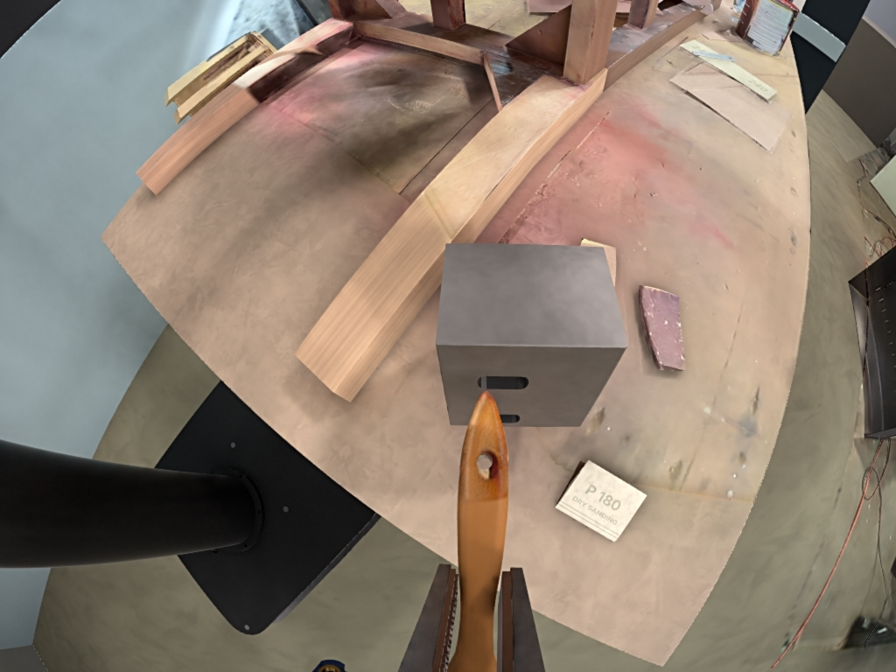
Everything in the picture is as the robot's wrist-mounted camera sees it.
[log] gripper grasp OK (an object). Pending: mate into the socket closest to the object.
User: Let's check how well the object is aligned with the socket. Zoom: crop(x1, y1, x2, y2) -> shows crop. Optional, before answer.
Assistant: crop(350, 300, 600, 550)
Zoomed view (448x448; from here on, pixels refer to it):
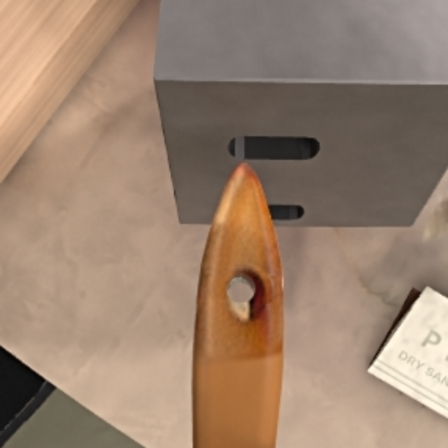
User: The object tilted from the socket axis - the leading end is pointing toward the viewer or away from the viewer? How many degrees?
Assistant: 5° toward
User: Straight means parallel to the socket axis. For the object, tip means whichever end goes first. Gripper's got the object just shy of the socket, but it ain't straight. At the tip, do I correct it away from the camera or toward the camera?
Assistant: Away
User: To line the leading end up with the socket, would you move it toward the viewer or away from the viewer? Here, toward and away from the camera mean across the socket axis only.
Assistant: away
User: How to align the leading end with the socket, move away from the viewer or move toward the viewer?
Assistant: away
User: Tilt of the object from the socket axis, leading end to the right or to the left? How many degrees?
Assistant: 0°
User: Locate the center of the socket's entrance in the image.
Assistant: [273, 148]
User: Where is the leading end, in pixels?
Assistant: [243, 164]
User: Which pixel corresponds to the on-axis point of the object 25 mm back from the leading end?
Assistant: [241, 263]
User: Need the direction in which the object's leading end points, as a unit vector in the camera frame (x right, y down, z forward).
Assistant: [0.06, -0.87, 0.49]
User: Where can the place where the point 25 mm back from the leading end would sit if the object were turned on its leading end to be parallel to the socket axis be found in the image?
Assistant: [241, 261]
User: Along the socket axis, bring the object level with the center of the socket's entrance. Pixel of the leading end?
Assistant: [244, 136]
